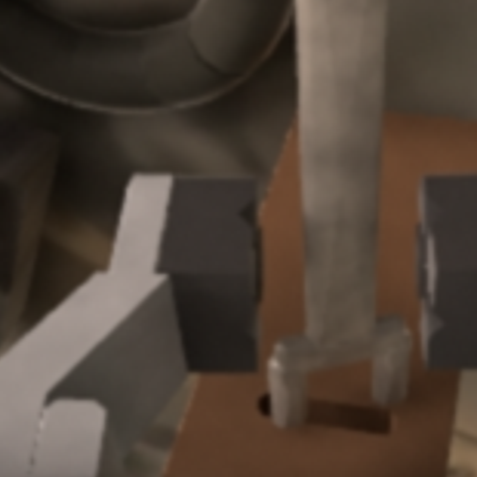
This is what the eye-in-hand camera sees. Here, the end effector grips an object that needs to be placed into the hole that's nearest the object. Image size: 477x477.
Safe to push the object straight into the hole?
No. Twist the object 27° clockwise, as seen from its back end. Move the object 2.0 mm left. Then slide it straight in.
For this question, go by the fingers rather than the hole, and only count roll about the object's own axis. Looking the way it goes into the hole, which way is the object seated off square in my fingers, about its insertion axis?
Counterclockwise
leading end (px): [340, 410]
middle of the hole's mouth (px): [327, 413]
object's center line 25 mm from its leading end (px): [340, 302]
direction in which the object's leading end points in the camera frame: [0.00, 0.85, 0.53]
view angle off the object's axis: 34°
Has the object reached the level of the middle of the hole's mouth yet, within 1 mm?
yes
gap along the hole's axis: 0.7 mm
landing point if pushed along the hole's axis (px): [340, 413]
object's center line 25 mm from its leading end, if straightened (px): [338, 303]
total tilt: 1°
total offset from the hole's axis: 2.0 mm
